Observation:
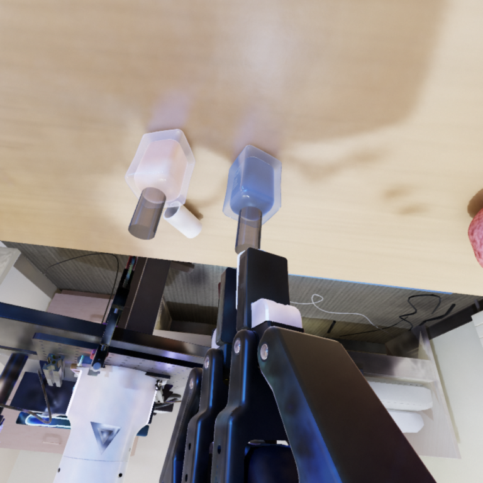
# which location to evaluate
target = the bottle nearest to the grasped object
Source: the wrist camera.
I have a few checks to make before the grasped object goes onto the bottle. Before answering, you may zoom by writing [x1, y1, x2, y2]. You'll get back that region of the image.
[210, 210, 310, 310]
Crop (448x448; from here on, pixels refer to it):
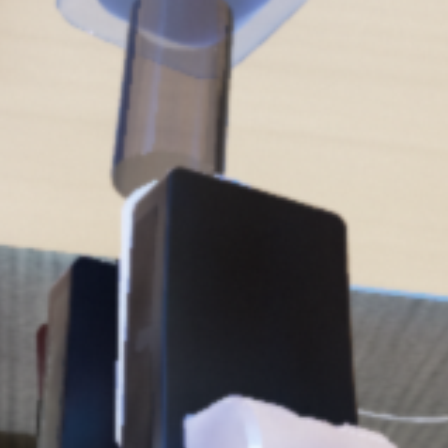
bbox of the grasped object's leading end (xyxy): [121, 173, 272, 251]
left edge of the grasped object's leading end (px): (121, 212)
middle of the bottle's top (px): (167, 183)
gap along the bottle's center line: 3.8 mm
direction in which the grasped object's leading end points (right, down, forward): [0.03, -0.82, 0.57]
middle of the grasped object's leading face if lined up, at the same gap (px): (164, 211)
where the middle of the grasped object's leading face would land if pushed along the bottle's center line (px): (199, 186)
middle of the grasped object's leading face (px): (197, 214)
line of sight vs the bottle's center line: 57°
